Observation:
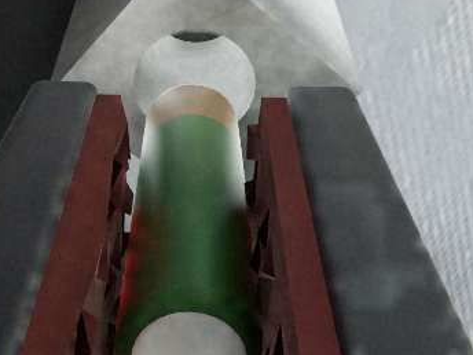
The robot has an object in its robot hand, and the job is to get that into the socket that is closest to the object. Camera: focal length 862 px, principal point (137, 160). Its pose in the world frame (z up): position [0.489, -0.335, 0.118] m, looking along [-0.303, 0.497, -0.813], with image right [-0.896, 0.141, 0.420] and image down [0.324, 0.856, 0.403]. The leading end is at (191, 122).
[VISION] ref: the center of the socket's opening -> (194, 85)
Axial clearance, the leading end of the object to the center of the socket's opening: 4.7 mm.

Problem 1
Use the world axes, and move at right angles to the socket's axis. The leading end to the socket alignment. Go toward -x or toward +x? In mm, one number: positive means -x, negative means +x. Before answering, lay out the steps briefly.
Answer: Move to the right ≈ 0.2 mm, along [-0.87, 0.13, 0.48]
Move further from the camera ≈ -2.2 mm, along [0.09, 0.99, -0.10]
x: 0.2 × -0.87 + -2.2 × 0.09 = -0.4 mm
So: 0.4

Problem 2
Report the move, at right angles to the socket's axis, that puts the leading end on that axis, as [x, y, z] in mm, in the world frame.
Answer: [-0.4, -2.1, 0.3]

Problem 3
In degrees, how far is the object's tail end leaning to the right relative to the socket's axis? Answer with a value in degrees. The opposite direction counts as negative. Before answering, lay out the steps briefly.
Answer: Leading end at (191, 122)
30 mm back along its center line: (190, 253)
If it were straight, that would be at (186, 303)
The difference has a component of 2.1 px to the right
At about 12.05 px/mm, that's 2.1 / 12.05 = 0.2 mm
Its tail end leans asin(0.2 / 30) = 0° that way
So: 0

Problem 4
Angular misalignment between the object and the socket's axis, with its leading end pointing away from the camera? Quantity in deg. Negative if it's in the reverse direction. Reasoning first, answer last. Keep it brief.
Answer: If it were straight, the object would be seen about 31° from end-on
It's seen about 21° from end-on
Its tail end leans 31 - 21 = 10° nearer to the camera, so its leading end points further from the camera
So: 10

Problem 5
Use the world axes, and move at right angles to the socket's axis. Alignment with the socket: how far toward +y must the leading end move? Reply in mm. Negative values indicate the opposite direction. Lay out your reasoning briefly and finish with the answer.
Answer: Move to the right ≈ 0.2 mm, along [-0.87, 0.13, 0.48]
Move further from the camera ≈ -2.2 mm, along [0.09, 0.99, -0.10]
y: 0.2 × 0.13 + -2.2 × 0.99 = -2.2 mm
So: -2.2

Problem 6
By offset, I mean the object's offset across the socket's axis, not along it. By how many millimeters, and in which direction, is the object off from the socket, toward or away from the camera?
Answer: 2.2 mm away from the camera

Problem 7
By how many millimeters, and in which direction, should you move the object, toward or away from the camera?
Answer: 2.2 mm toward the camera

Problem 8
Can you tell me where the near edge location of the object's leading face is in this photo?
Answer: (192, 80)

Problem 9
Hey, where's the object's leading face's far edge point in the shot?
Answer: (190, 162)

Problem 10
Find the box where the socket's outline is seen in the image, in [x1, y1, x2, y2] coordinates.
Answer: [133, 30, 255, 137]

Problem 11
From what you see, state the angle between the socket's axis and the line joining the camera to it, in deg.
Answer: 28

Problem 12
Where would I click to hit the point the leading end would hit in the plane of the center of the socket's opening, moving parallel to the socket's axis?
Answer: (192, 101)
